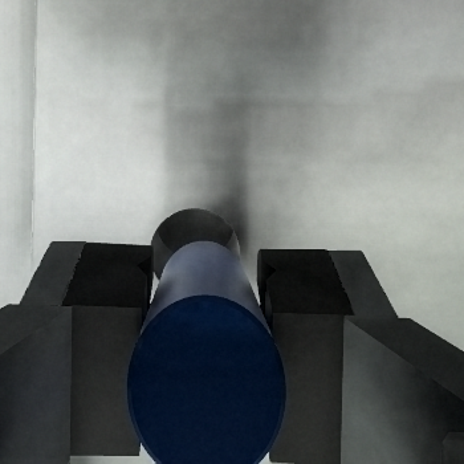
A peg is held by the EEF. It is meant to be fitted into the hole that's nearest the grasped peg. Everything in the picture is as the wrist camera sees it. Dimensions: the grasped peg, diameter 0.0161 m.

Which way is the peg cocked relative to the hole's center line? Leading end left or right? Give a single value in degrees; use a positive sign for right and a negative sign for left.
0.2
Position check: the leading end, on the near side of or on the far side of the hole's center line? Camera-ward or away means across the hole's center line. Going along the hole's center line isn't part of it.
far side
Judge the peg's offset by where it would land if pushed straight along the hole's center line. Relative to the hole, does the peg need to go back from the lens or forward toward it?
Forward toward the lens, 4.0 mm.
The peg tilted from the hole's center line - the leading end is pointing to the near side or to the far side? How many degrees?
20.6° to the far side
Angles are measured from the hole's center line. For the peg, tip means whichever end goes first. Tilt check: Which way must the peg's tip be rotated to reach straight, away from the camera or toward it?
The tip must be rotated 20.6° toward the camera.
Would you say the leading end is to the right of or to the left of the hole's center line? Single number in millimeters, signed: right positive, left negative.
1.7
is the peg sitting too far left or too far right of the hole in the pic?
too far right
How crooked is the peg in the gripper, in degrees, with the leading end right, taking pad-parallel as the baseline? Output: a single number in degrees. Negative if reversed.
0.5
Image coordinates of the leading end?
[204, 290]
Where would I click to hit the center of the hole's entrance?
[194, 253]
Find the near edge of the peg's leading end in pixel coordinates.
[204, 240]
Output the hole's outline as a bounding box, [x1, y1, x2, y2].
[151, 209, 238, 298]
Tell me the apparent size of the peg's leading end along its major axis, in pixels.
102
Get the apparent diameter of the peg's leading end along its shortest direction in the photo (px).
89
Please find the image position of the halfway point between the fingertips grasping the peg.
[204, 288]
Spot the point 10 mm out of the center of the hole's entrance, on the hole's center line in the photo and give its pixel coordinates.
[194, 284]
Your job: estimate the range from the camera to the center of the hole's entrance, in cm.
12.2 cm
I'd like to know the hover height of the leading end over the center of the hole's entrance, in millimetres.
4.8
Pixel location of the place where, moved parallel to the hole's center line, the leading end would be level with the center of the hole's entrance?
[203, 275]
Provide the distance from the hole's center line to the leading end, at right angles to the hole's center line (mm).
4.4
